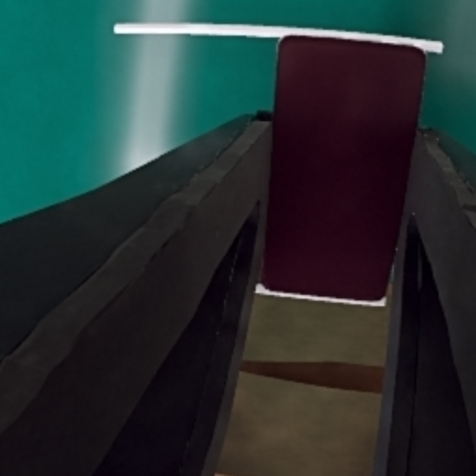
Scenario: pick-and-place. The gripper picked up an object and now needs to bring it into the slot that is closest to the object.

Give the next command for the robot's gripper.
Swing the object's rear end 12° closer to the camera, pivoting on its leading end. Shift the object 15.9 mm right and 10.9 mm farther from the camera. Then guide it straight in.

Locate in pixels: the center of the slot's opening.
(325, 373)

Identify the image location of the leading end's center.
(254, 292)

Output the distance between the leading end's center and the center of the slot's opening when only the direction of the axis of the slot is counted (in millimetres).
32.6

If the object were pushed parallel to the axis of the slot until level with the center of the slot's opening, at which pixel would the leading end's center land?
(250, 402)

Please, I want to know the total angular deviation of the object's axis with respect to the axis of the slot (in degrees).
12

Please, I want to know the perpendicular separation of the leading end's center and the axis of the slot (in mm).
19.3
